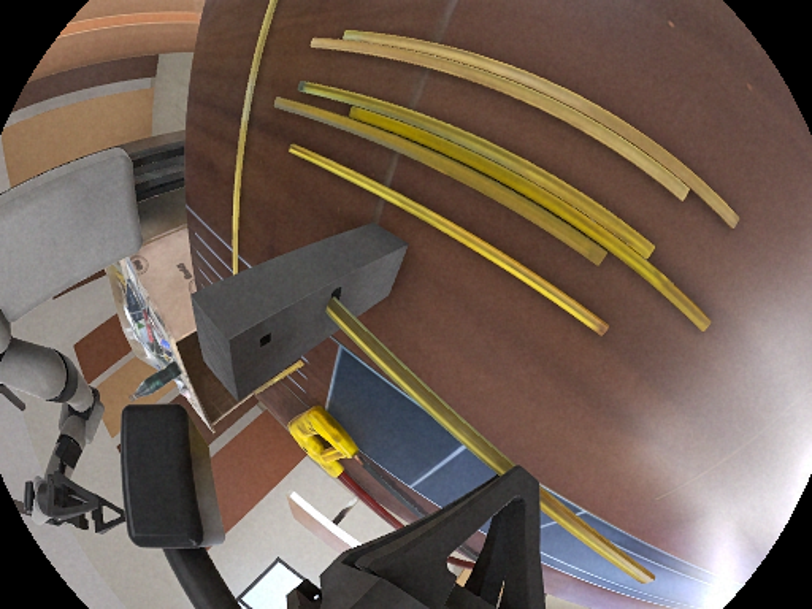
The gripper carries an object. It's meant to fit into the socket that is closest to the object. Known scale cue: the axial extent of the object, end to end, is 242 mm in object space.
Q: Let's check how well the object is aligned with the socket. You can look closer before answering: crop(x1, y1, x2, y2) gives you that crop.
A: crop(290, 210, 450, 370)
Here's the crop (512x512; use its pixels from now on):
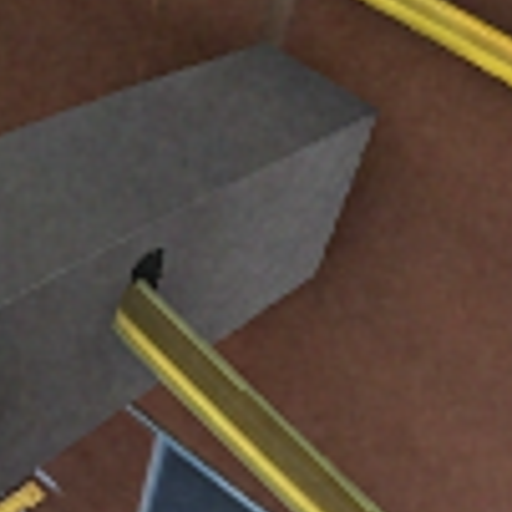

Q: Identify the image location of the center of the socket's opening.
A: [143, 284]

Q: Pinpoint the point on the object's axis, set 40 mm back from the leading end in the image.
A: [314, 491]

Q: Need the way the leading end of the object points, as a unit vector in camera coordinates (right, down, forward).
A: [-0.72, -0.64, 0.27]

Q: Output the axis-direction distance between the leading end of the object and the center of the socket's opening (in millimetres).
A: 1.3 mm

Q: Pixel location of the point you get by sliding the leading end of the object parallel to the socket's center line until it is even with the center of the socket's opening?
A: [122, 300]

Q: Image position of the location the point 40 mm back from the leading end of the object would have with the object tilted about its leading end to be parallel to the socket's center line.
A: [338, 463]

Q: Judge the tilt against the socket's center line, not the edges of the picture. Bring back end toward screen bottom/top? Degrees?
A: Toward screen top, 7°

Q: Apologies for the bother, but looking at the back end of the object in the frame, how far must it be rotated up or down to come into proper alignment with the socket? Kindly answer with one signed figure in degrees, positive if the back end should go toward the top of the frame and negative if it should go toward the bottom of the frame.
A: +7°

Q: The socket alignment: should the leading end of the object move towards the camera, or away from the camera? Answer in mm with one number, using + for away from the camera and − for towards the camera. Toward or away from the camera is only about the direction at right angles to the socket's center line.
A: +2.6

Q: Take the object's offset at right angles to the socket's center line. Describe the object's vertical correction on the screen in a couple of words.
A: Move it up

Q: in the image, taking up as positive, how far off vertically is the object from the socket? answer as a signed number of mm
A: -4.1 mm
